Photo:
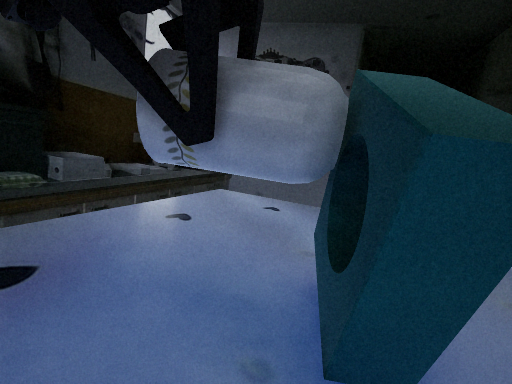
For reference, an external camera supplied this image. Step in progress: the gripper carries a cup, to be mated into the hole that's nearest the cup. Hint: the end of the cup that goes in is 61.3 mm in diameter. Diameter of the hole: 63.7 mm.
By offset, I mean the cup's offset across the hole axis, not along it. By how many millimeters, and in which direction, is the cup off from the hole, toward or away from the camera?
24.1 mm away from the camera
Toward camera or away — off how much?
24.1 mm away from the camera.
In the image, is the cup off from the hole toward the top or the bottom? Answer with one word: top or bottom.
top
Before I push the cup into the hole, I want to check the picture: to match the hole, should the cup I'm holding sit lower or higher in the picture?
lower
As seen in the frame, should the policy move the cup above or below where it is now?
Below
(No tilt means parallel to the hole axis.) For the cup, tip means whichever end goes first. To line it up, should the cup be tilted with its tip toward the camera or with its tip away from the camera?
Tilt it 4.8° with its tip away from the camera.
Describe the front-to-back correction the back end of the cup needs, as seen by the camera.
Leaning toward the camera
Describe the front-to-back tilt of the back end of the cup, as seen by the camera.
Leaning away from the camera
